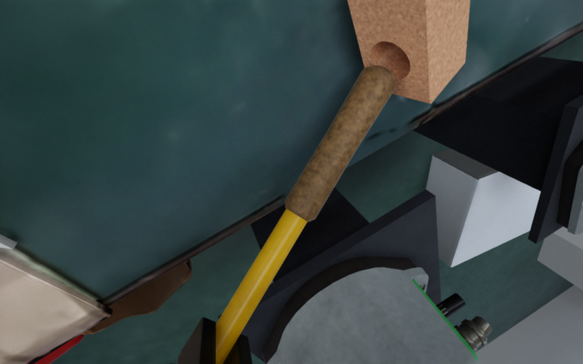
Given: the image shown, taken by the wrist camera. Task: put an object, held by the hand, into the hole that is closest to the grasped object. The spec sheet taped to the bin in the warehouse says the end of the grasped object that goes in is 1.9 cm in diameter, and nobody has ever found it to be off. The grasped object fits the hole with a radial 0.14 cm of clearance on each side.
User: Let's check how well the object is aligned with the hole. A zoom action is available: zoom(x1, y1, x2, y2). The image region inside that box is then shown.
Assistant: zoom(260, 0, 460, 200)
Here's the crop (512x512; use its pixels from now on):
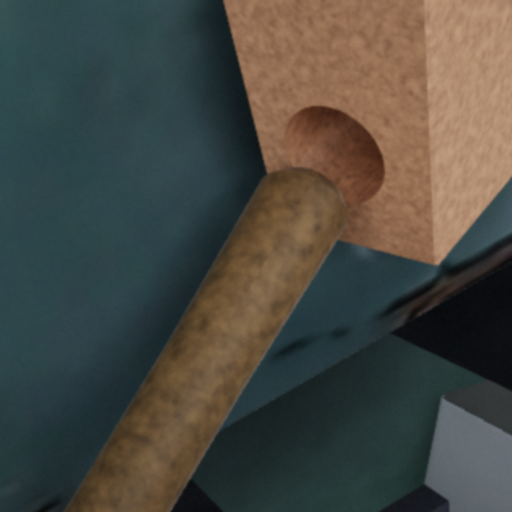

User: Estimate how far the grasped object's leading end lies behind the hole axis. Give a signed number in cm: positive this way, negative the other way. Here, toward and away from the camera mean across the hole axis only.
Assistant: +0.6

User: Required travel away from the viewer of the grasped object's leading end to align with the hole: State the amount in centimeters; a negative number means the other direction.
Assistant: -0.6

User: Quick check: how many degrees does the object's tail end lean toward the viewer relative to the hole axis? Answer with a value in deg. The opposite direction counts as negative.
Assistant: -3

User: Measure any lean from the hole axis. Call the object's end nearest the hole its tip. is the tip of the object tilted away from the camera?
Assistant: no

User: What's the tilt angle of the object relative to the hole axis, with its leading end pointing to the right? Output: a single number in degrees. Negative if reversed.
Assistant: -10

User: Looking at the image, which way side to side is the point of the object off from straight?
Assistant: Left

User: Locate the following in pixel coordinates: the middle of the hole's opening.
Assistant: (332, 157)

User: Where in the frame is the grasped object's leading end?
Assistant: (309, 191)

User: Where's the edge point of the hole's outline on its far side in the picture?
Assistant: (307, 185)

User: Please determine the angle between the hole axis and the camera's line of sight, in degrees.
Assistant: 52°

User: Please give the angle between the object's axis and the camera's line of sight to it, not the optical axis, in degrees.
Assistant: 59°

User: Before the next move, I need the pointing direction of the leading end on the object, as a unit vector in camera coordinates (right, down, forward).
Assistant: [0.52, -0.85, 0.08]

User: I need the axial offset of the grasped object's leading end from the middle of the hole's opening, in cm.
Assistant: 0.4 cm

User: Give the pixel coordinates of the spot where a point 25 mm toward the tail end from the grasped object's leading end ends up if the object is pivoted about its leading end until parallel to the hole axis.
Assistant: (231, 279)

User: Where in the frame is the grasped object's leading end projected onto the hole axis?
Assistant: (319, 171)

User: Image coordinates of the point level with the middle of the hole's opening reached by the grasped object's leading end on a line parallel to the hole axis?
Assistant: (322, 177)
